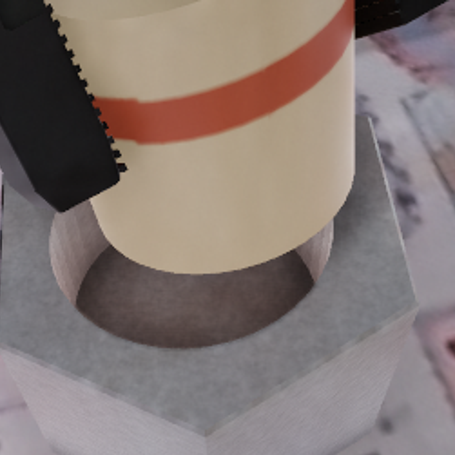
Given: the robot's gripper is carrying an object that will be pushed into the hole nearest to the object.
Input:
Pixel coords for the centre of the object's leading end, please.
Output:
(217, 181)

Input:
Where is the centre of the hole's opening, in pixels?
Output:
(184, 228)

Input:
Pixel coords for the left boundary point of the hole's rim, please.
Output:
(49, 240)

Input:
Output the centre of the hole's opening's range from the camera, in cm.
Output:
10.1 cm

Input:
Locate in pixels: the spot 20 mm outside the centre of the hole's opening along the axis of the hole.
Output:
(174, 110)

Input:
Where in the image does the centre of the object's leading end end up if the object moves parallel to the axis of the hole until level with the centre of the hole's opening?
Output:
(218, 198)

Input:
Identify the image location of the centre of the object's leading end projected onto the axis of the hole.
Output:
(183, 212)

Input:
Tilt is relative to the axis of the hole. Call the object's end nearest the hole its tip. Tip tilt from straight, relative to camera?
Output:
9° toward the camera.

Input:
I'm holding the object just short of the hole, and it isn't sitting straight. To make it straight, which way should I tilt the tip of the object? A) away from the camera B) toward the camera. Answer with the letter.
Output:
A

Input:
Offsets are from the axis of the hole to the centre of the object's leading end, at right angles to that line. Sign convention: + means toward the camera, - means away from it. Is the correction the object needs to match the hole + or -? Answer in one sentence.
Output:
The correction is +.

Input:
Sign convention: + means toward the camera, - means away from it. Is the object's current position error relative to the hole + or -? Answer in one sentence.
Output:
The error is -.

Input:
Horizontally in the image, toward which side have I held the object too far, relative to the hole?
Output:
The right.

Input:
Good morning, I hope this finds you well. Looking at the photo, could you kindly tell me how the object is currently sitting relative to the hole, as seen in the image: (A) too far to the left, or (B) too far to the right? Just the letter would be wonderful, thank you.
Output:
B

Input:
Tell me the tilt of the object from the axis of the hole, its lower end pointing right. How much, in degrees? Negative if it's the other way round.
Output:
6
